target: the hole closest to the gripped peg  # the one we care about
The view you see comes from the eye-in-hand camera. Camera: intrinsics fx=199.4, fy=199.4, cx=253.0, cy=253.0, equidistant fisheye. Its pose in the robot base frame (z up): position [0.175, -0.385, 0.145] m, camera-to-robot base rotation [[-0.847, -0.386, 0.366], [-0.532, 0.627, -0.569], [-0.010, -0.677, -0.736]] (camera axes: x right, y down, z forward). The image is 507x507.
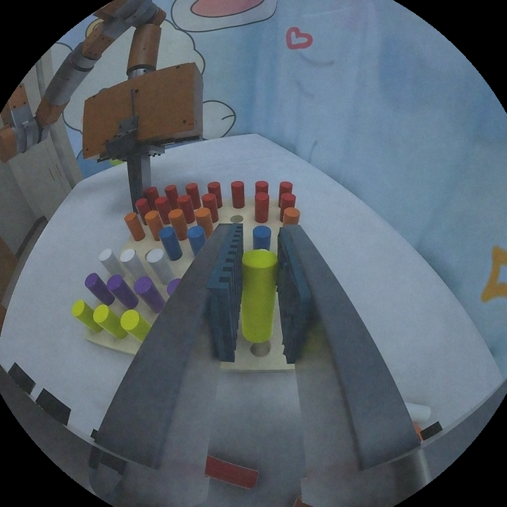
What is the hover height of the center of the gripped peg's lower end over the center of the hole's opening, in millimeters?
36.6
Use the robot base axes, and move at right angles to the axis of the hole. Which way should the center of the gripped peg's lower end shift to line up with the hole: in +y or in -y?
-y
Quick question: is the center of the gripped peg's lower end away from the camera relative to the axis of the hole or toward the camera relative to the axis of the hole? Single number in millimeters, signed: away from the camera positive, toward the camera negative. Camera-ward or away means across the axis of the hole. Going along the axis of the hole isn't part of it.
-3.0
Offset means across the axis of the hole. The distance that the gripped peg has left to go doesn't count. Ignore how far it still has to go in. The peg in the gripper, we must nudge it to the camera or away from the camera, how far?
Away from the camera, 3.0 mm.
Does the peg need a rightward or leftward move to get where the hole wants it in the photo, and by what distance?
Rightward, 1.8 mm
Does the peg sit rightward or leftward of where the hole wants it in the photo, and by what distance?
Leftward, 1.8 mm
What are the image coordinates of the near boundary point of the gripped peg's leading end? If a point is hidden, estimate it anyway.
(256, 343)
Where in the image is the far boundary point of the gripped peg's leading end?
(258, 321)
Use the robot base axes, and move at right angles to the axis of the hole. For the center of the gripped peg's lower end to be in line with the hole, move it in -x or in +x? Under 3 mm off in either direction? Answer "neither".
neither
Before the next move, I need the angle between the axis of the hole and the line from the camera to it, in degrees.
16
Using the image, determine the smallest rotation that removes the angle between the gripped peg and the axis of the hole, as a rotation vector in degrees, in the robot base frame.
[-19, -11, 0]
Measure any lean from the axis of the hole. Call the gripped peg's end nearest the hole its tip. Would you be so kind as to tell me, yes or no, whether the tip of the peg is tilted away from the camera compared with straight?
No
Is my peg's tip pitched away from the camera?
No.
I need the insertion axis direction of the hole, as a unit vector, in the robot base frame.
[0.00, 0.00, -1.00]
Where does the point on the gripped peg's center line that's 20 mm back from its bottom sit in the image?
(258, 300)
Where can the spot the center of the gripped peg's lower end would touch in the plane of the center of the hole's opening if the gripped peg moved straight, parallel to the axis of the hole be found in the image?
(257, 350)
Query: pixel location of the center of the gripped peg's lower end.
(257, 331)
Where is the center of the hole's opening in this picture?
(259, 346)
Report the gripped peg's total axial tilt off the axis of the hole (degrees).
22
